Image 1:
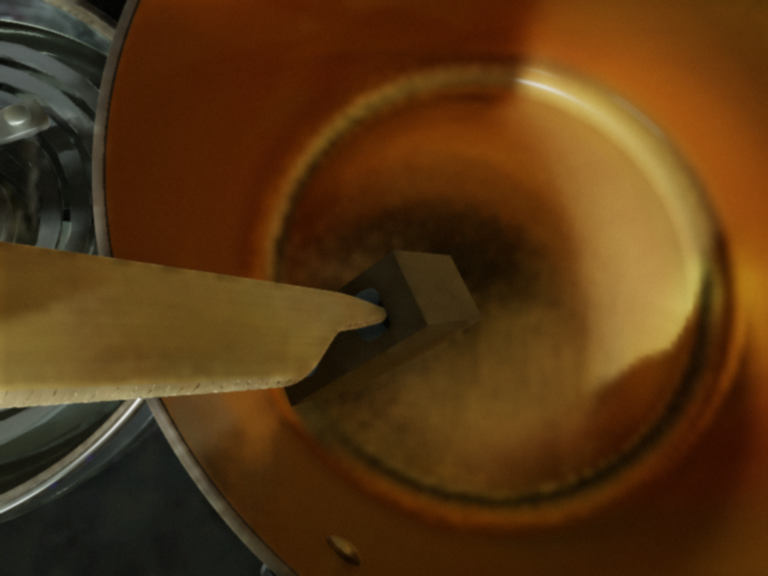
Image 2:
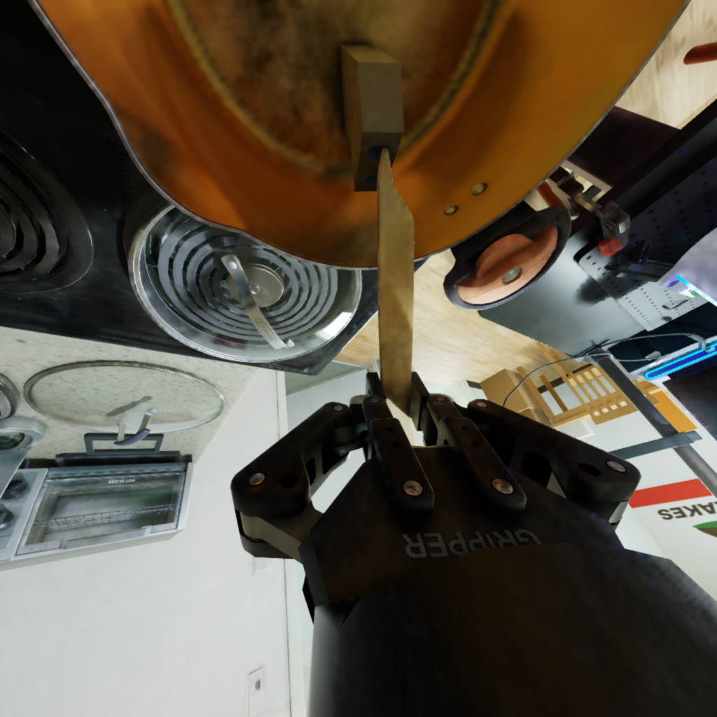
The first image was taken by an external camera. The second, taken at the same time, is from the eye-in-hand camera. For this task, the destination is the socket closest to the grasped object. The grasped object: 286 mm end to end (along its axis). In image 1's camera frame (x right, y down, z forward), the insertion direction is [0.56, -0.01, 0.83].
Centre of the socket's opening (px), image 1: (368, 314)
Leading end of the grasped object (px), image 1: (380, 316)
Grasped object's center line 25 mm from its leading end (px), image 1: (322, 311)
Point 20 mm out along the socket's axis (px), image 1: (322, 318)
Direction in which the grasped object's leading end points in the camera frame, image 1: [0.54, 0.09, 0.84]
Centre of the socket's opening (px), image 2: (378, 152)
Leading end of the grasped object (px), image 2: (384, 150)
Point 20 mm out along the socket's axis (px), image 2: (380, 186)
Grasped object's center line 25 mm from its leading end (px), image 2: (384, 192)
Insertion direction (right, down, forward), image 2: [-0.07, -0.99, -0.09]
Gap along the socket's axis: 1 mm
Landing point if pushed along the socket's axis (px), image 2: (384, 147)
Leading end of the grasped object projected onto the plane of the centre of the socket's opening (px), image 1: (382, 315)
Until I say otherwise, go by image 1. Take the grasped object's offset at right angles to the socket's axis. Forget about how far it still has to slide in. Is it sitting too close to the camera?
Yes
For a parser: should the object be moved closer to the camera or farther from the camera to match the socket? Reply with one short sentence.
It should be moved farther from the camera.
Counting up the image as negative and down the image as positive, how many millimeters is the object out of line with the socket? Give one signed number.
+1 mm
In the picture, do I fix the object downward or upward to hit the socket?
Fix it upward in the picture.
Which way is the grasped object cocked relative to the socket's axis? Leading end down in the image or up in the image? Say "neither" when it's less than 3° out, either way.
Down
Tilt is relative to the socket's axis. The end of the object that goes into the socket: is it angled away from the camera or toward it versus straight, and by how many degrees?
Away from the camera, 1.9°
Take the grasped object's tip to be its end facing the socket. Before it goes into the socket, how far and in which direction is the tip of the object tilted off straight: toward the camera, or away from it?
1.9° away from the camera
